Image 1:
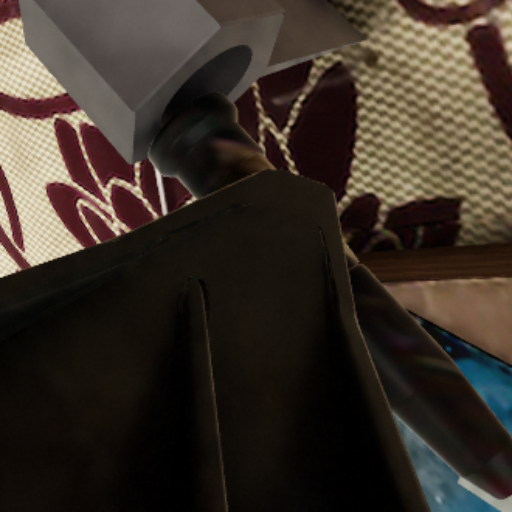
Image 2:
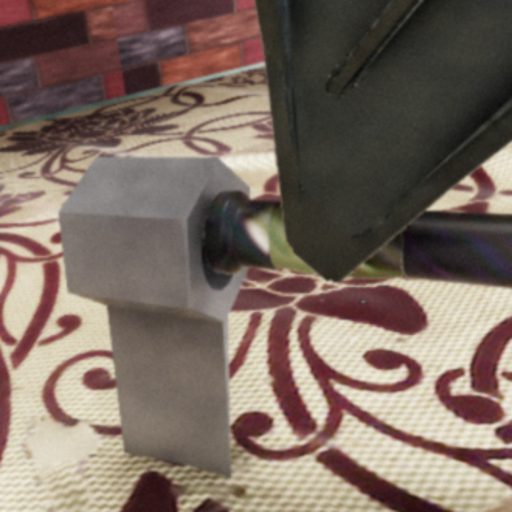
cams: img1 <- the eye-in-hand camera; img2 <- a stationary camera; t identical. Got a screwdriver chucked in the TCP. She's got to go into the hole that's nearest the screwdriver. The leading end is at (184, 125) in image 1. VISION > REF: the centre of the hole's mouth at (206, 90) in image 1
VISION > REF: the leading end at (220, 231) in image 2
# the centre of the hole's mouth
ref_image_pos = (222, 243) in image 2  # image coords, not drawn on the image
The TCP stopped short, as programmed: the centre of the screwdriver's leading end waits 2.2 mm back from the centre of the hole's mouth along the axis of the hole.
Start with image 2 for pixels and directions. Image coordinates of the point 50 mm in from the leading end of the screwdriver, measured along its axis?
(481, 249)
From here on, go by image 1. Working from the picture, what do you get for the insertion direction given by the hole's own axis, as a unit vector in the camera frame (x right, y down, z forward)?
[-0.63, -0.72, 0.28]
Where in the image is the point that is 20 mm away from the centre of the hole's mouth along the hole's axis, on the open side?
(281, 170)
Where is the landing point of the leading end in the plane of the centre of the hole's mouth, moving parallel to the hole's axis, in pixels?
(177, 117)
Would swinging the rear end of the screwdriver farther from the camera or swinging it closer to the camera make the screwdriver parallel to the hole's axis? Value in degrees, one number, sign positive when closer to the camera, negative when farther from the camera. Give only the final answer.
0.1
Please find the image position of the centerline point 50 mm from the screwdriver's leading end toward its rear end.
(383, 343)
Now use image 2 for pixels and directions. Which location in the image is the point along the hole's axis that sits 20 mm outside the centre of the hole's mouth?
(309, 250)
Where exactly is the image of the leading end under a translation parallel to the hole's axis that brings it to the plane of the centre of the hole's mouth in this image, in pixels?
(211, 231)
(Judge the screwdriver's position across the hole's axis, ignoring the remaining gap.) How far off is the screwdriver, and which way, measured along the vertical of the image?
2.6 mm toward the top
